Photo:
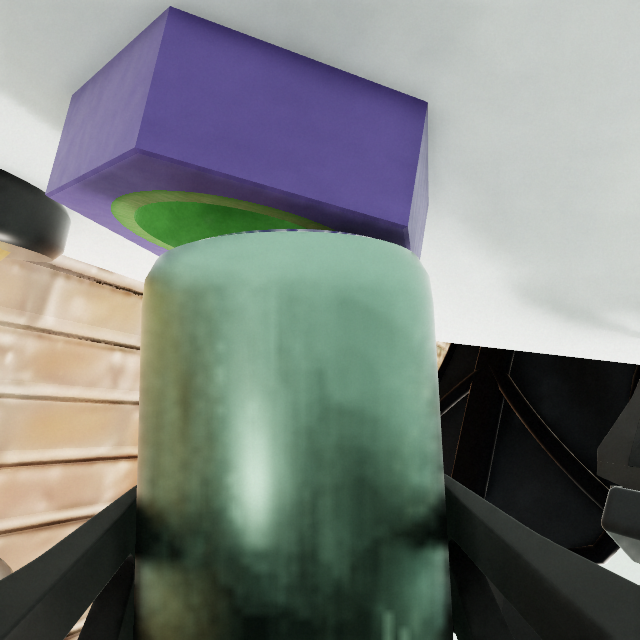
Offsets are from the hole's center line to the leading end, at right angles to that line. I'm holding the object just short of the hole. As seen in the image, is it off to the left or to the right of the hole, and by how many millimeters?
To the right, 11.5 mm

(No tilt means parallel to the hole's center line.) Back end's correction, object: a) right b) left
b

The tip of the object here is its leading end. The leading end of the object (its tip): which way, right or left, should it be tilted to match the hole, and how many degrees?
Right, 12°

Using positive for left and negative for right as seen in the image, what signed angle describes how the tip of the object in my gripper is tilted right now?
12°

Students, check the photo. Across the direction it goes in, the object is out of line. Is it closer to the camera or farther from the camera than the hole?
Closer
